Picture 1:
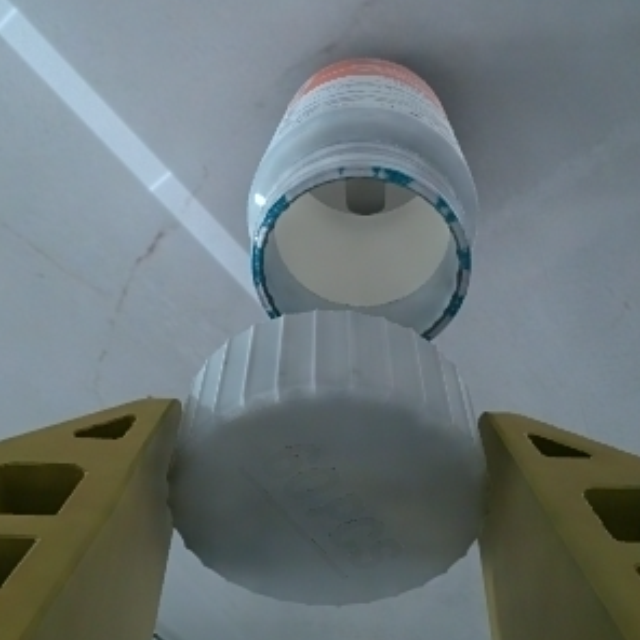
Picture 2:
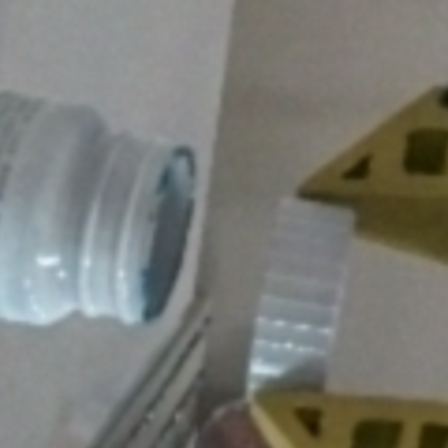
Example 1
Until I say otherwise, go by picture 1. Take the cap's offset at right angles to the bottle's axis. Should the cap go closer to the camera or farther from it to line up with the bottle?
Closer
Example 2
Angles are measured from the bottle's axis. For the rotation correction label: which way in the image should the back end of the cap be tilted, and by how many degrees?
Left, 4°
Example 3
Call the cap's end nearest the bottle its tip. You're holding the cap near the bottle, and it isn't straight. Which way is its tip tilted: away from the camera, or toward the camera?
toward
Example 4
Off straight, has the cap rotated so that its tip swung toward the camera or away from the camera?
Toward the camera
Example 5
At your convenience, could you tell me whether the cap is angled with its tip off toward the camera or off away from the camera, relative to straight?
Toward
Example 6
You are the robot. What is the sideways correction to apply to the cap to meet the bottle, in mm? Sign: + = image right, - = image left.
+3.3 mm
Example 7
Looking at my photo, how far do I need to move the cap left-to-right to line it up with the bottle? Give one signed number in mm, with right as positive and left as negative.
+3.3 mm
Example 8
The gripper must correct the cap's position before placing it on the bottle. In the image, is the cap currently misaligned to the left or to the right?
To the left
